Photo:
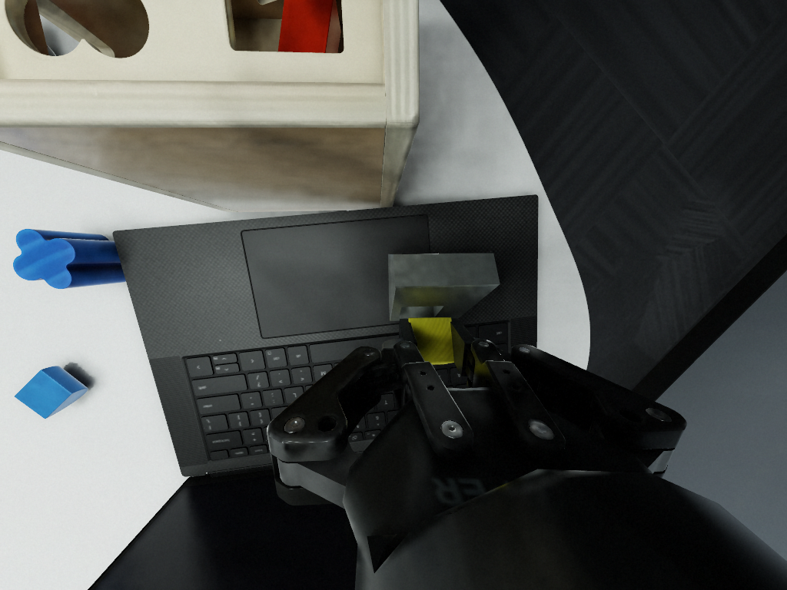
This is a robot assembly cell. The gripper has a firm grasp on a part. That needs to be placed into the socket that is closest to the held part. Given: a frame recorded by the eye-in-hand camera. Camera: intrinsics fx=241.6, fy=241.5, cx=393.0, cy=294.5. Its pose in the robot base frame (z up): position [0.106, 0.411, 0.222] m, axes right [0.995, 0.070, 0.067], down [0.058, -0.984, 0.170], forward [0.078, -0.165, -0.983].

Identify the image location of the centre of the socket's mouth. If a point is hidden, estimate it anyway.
[419, 312]
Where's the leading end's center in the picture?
[426, 322]
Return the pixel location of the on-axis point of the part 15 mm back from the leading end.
[427, 342]
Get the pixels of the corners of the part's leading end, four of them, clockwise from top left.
[408, 317], [451, 317], [441, 325], [404, 326]
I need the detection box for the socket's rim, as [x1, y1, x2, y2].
[398, 305, 444, 318]
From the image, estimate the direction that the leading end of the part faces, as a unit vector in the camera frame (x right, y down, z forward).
[-0.02, -0.95, 0.31]
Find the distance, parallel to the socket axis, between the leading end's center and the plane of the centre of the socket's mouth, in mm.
8.8 mm
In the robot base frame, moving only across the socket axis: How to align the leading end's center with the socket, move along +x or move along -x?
-x
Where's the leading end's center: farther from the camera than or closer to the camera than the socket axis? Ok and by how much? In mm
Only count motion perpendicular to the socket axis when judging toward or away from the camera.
Can't tell exactly from this view: somewhere between 15.0 mm closer and 2.0 mm closer. I'd look again from closer, or from another side.
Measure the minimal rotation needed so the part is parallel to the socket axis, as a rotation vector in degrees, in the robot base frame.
[-2, 1, 1]
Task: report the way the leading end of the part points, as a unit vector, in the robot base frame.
[-0.05, 0.88, -0.47]
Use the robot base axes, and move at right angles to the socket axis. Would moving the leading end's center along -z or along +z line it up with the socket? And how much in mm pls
Hard to tell from this view: somewhere between 14.0 mm -z and 2.0 mm -z. I'd look again from closer, or from another side.
